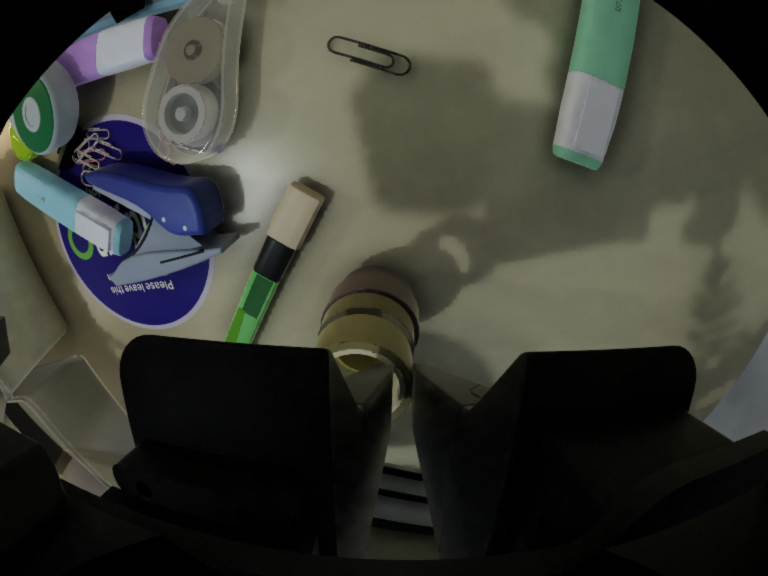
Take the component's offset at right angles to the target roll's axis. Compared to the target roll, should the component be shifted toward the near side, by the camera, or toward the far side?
Toward the far side, 8.0 mm.
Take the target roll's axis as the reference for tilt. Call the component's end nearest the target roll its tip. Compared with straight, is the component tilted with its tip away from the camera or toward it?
It's tilted with its tip away from the camera.
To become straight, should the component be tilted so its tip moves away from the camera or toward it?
It should be tilted so its tip moves toward the camera.
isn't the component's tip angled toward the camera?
no
